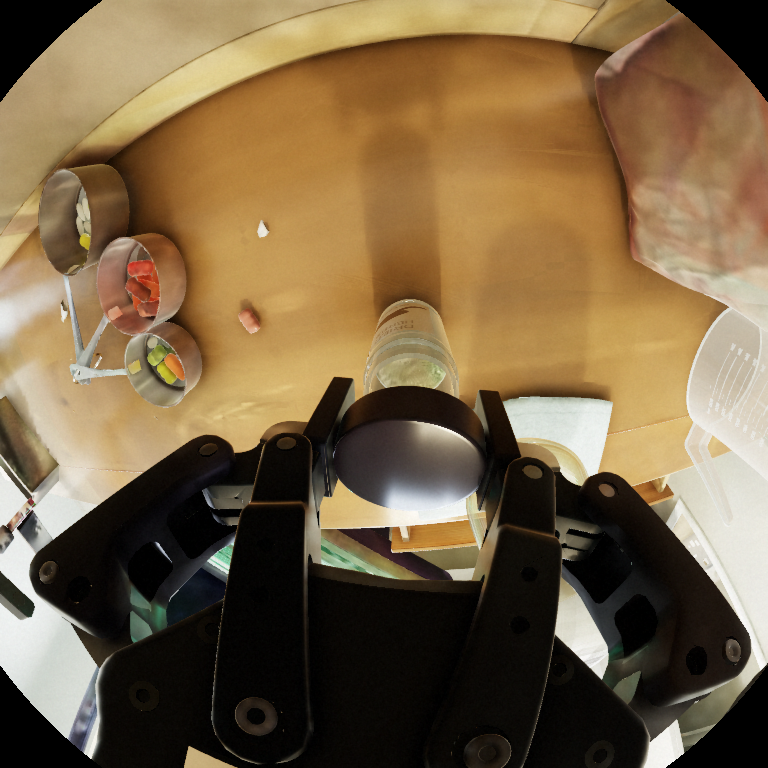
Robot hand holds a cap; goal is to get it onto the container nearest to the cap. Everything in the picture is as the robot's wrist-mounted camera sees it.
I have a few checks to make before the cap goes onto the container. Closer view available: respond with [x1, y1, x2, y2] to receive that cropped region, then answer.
[270, 260, 550, 540]
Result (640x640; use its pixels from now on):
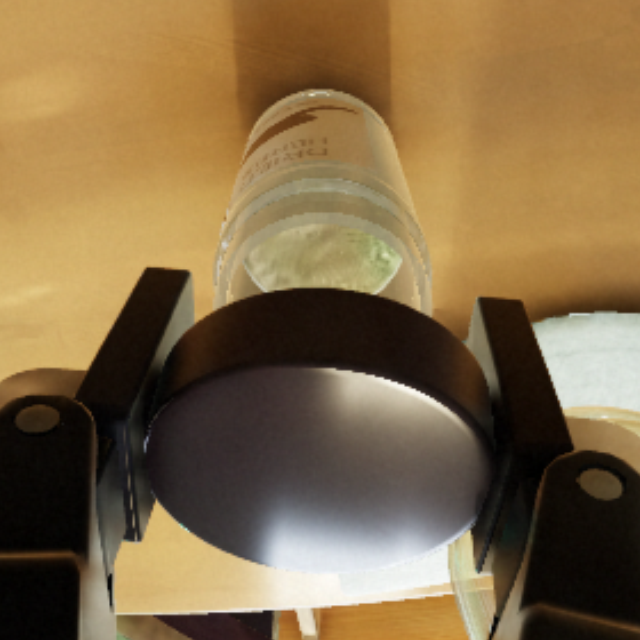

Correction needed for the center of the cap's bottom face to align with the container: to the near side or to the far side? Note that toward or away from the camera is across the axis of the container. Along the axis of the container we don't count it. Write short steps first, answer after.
Leading end at (323, 415), container at (322, 314)
Gap along the axis ≈ 34.2 mm
Pushed straight on, it lands at (322, 293)
Its miss has a component of 21.6 px to the near side
Scale that way ≈ 5.07 px/mm
Offset = 21.6 / 5.07 = 4.3 mm
So: far side

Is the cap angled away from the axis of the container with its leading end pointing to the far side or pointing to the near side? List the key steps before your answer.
Leading end at (323, 415)
10 mm back along its center line: (317, 475)
If it were straight, that would be at (323, 465)
The difference has a component of 11.8 px to the far side
At about 6.05 px/mm, that's 11.8 / 6.05 = 2.0 mm
Its back end leans asin(2.0 / 10) = 12° that way, so its leading end points to the near side
So: near side

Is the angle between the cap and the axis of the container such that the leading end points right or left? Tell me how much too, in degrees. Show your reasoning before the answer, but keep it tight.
Leading end at (323, 415)
10 mm back along its center line: (317, 475)
If it were straight, that would be at (323, 465)
The difference has a component of 5.6 px left
At about 8.17 px/mm, that's 5.6 / 8.17 = 0.7 mm
Its back end leans asin(0.7 / 10) = 4° that way, so its leading end points right
So: right, 4°
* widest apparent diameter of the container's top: 220 px
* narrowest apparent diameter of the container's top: 189 px
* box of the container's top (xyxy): [213, 212, 433, 403]
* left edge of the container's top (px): (212, 315)
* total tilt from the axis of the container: 12°
